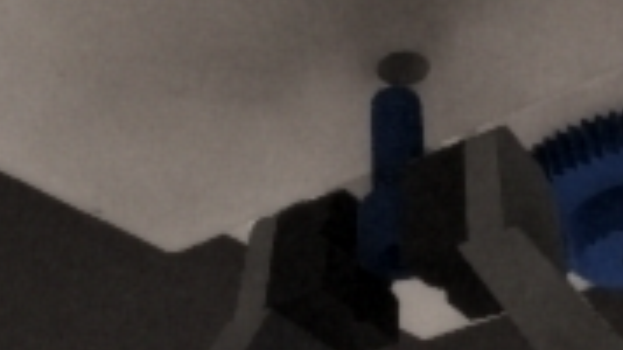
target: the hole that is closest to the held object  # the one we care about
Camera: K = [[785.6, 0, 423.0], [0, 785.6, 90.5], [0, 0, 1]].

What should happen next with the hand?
Swing the held object's rear end 4° farther from the camera, pivoting on its leading end. Move the held object 1.6 mm right. Then guide it straight in.
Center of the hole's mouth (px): (403, 69)
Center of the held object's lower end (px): (396, 102)
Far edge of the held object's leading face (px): (397, 119)
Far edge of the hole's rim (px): (404, 86)
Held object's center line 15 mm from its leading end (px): (400, 177)
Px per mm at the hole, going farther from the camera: 3.9
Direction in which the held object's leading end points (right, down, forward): [-0.07, -0.73, 0.68]
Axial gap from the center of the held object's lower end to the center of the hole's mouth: 6.8 mm
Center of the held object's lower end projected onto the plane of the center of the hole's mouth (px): (393, 70)
